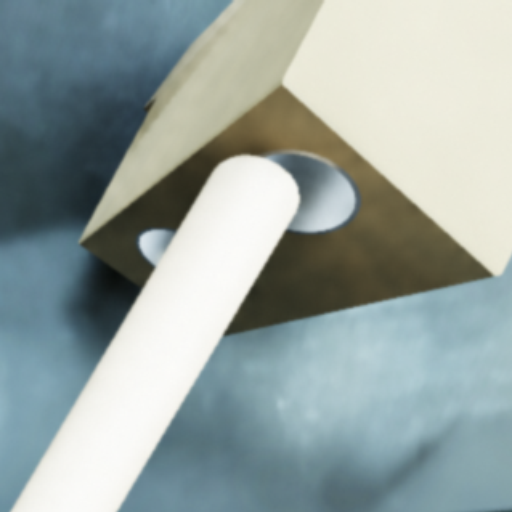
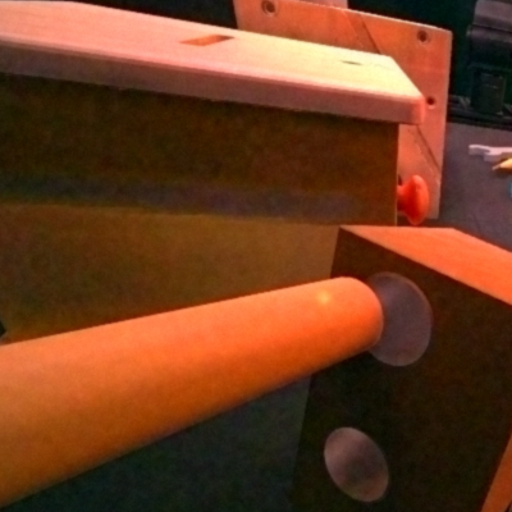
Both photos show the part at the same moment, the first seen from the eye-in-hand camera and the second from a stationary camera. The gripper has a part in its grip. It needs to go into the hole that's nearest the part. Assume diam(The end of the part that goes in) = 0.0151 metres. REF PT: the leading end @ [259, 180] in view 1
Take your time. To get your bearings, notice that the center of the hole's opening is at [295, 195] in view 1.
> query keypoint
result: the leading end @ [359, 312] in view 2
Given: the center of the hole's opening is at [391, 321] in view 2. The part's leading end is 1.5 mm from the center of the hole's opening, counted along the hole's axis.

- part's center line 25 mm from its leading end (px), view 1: [181, 315]
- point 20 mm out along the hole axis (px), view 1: [240, 301]
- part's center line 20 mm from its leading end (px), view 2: [267, 342]
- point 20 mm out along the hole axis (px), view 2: [308, 346]
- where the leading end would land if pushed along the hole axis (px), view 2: [364, 310]
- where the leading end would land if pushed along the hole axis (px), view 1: [263, 172]

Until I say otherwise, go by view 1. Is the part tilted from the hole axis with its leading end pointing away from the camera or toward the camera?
toward

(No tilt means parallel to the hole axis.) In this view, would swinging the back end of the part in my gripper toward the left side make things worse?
Yes

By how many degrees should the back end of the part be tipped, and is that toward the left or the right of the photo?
2°, toward the right.

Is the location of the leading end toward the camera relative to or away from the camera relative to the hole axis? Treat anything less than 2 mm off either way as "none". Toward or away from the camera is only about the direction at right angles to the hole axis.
toward

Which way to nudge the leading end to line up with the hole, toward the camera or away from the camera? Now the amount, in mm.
away, 2 mm

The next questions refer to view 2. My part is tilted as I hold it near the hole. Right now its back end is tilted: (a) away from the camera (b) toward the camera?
a

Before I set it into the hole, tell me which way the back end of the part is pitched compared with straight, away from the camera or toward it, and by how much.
Away from the camera by 3°

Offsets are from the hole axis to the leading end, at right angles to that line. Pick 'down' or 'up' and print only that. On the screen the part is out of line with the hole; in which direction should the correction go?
down
